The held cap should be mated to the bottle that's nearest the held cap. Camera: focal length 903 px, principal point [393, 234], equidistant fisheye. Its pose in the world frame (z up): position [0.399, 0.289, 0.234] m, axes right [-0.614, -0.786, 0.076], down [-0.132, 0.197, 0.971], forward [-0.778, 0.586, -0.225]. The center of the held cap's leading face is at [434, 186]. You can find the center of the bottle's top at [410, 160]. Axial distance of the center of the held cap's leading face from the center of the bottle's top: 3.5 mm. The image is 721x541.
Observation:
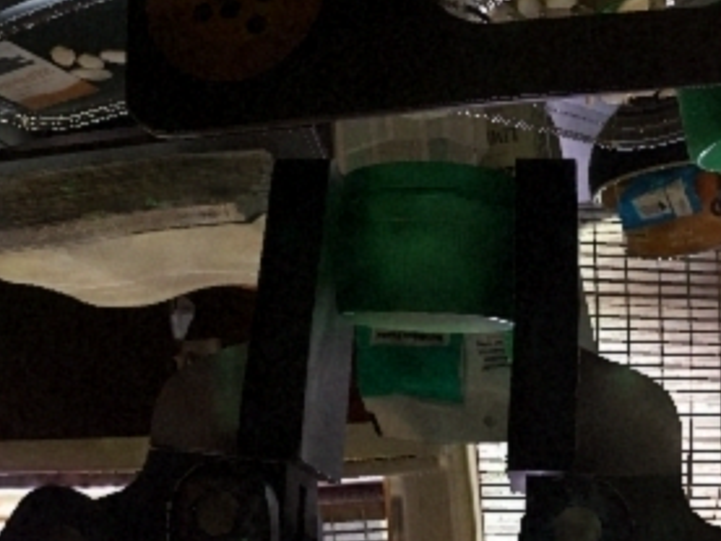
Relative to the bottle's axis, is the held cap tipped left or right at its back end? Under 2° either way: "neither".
left
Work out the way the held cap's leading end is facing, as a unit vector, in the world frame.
[-0.06, -0.11, -0.99]
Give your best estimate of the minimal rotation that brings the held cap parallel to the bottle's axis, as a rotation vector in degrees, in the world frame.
[7, -4, 0]
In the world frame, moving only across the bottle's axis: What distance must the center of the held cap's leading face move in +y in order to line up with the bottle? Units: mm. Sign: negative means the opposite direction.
1.3
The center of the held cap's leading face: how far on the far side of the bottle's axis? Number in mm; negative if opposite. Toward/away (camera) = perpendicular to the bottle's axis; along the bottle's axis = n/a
1.8
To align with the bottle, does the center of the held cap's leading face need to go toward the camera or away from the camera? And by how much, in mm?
toward, 1.8 mm
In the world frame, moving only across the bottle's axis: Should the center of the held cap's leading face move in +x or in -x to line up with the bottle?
+x
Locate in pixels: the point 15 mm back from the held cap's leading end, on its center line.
[429, 298]
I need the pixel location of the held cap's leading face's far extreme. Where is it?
[435, 209]
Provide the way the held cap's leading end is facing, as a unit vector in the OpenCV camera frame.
[0.05, -0.98, 0.21]
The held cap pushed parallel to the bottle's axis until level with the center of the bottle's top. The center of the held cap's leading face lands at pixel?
[431, 162]
